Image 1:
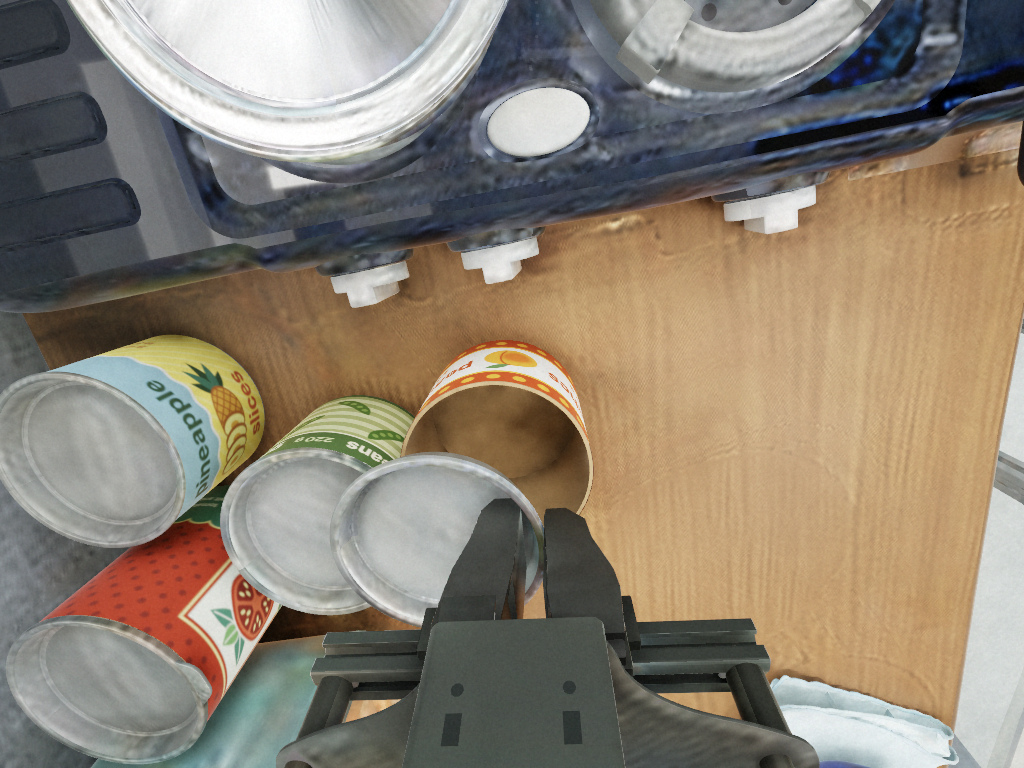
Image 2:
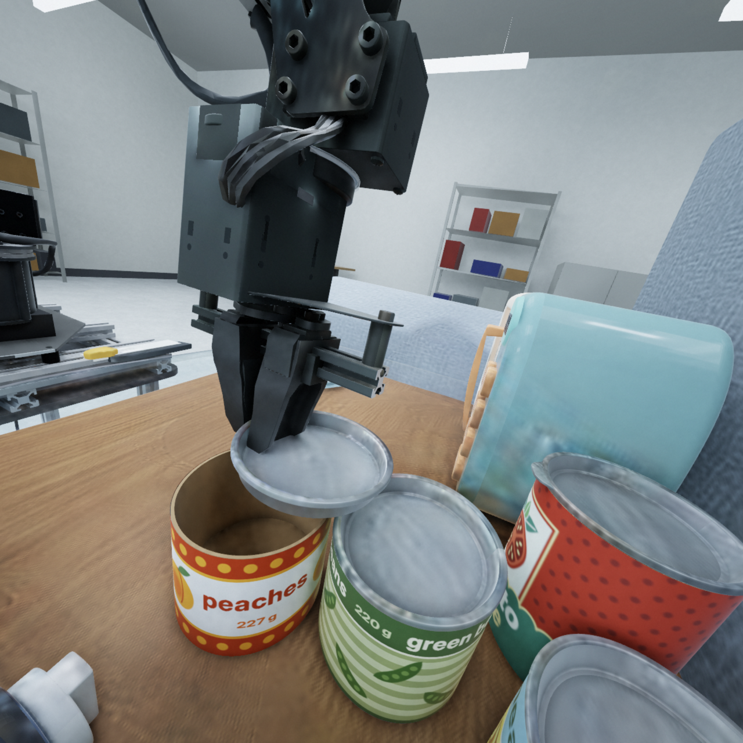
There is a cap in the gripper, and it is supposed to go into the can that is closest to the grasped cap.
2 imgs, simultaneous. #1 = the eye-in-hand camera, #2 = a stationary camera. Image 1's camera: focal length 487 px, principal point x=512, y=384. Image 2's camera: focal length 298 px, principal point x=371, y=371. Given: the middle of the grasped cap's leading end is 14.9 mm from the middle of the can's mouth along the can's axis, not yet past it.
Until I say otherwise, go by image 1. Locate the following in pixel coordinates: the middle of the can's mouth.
x=496, y=472

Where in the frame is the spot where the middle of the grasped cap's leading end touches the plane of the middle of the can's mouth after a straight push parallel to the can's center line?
x=451, y=506

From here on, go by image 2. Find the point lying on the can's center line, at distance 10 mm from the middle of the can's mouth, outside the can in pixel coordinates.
x=262, y=470

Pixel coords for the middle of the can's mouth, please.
x=260, y=488

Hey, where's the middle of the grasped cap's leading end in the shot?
x=313, y=463

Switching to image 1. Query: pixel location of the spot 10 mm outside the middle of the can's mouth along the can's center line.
x=494, y=487

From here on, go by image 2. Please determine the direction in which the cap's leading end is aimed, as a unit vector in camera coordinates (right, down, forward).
[-0.24, 0.93, 0.28]

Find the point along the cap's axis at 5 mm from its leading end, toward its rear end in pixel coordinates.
x=315, y=454

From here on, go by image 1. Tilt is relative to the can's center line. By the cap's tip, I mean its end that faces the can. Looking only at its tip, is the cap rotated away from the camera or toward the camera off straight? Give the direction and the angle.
Toward the camera, 5°

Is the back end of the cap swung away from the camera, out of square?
Yes

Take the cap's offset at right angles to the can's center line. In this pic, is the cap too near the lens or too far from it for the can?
Too far

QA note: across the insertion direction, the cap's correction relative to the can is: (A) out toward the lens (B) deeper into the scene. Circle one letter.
A

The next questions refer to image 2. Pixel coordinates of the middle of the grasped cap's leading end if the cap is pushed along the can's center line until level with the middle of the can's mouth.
x=309, y=491

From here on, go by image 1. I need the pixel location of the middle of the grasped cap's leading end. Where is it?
x=443, y=532

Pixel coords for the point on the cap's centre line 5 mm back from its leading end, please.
x=440, y=543
